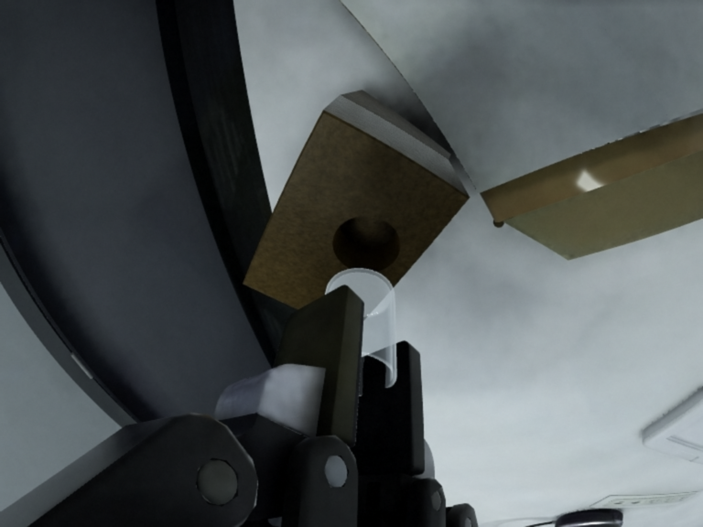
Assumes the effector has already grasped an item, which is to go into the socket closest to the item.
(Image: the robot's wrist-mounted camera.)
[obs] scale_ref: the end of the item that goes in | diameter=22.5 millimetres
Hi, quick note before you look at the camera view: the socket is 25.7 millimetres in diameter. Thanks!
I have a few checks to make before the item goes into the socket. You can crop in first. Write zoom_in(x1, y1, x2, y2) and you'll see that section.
zoom_in(250, 160, 440, 350)
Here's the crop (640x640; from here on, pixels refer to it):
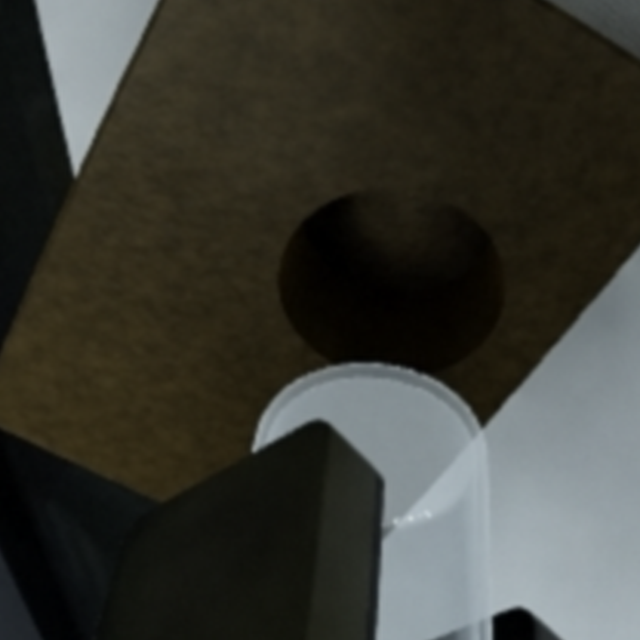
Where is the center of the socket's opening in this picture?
(391, 289)
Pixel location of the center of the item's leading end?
(371, 448)
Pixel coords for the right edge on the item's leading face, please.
(485, 458)
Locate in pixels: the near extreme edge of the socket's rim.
(400, 188)
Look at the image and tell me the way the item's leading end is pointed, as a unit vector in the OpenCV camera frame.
[0.09, -0.61, 0.78]
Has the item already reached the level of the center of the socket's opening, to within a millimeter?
No
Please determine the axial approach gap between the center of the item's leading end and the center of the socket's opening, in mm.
24.2 mm
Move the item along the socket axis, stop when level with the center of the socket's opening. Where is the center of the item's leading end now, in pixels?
(385, 304)
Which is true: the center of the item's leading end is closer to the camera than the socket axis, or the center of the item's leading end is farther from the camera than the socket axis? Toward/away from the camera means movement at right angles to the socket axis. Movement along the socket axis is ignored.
Farther
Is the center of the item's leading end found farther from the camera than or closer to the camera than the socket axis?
Farther
